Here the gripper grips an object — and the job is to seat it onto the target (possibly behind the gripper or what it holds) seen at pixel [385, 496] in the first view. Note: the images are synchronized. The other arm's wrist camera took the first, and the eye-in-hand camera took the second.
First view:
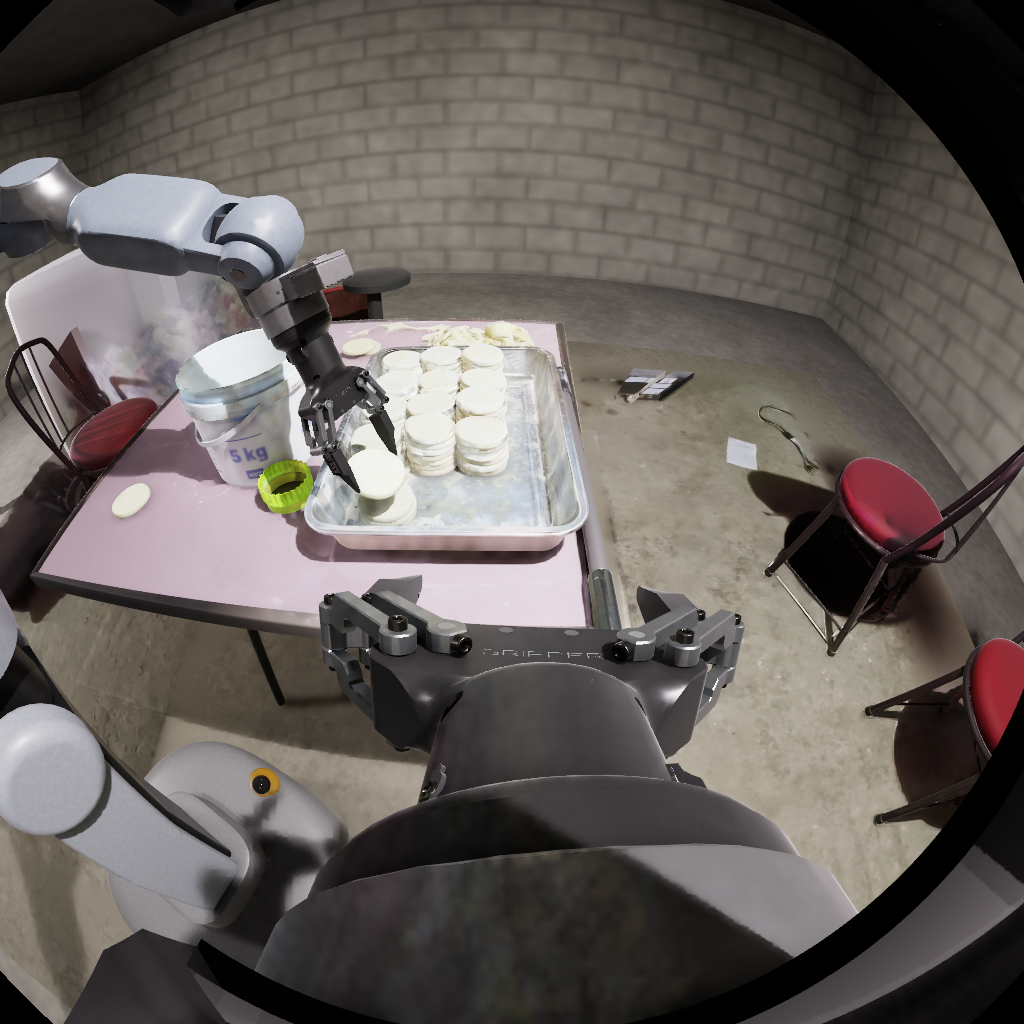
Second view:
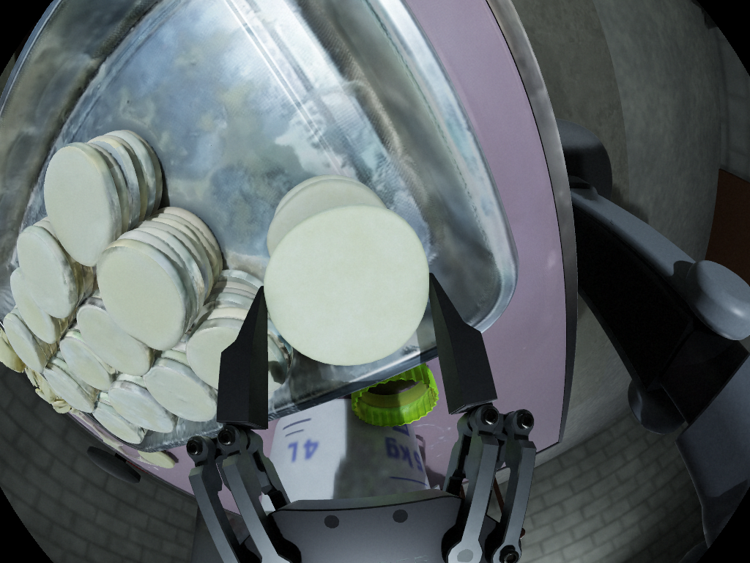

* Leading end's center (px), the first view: (375, 475)
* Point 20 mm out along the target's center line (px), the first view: (383, 484)
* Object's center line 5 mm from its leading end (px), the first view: (375, 472)
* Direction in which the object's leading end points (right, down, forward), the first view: [-0.23, 0.62, 0.75]
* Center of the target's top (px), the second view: (330, 247)
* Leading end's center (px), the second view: (348, 286)
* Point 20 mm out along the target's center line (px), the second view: (328, 264)
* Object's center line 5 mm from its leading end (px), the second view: (348, 290)
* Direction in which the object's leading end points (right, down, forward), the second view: [-0.09, -0.32, 0.94]
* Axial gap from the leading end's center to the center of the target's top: 41.1 mm
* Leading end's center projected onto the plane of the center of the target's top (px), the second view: (347, 247)
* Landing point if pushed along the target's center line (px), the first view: (380, 500)

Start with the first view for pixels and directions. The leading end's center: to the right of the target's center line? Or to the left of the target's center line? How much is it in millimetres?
Left, 7.5 mm

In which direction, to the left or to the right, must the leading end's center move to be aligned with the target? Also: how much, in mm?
Right, 7.5 mm

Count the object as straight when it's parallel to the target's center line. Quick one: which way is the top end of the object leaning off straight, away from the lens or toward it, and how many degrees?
Toward the lens, 10°

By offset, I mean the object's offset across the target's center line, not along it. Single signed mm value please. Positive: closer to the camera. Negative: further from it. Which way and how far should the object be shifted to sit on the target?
-6.5

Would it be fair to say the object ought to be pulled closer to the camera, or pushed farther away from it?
pushed

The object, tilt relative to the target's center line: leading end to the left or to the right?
Left

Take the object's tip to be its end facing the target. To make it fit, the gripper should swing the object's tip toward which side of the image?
Right
